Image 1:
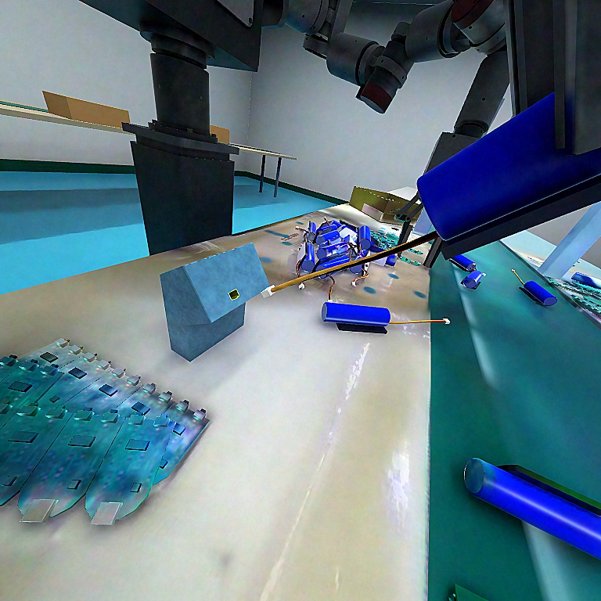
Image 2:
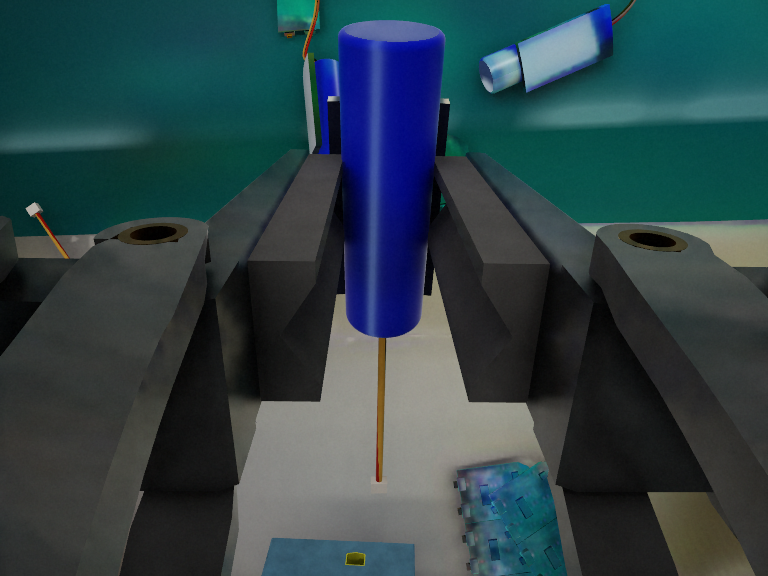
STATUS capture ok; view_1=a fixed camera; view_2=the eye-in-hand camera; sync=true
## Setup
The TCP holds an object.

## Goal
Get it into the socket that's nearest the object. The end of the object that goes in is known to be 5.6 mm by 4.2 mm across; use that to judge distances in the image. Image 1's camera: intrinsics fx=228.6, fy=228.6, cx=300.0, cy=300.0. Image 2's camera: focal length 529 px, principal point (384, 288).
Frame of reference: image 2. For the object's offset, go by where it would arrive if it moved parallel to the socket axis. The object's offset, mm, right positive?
8.2 mm
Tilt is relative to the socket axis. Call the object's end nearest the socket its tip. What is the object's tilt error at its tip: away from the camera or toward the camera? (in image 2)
The tip is off by 13° away from the camera.
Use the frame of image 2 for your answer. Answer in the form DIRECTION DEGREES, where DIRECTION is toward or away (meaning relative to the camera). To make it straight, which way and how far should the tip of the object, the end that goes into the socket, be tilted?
toward 13
